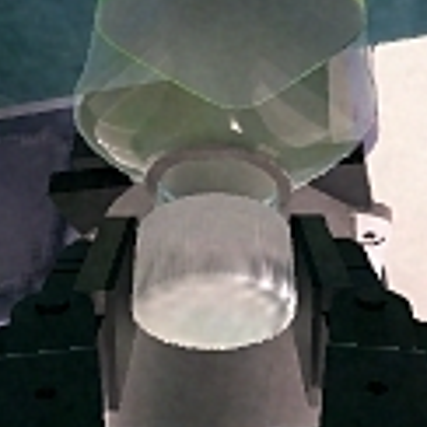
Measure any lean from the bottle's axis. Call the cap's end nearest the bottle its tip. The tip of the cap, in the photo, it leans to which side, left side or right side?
left
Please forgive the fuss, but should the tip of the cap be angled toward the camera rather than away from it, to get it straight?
Yes
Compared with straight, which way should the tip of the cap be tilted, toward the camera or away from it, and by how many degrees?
Toward the camera, 4°
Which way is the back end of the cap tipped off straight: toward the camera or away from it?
The back end is tipped toward the camera.
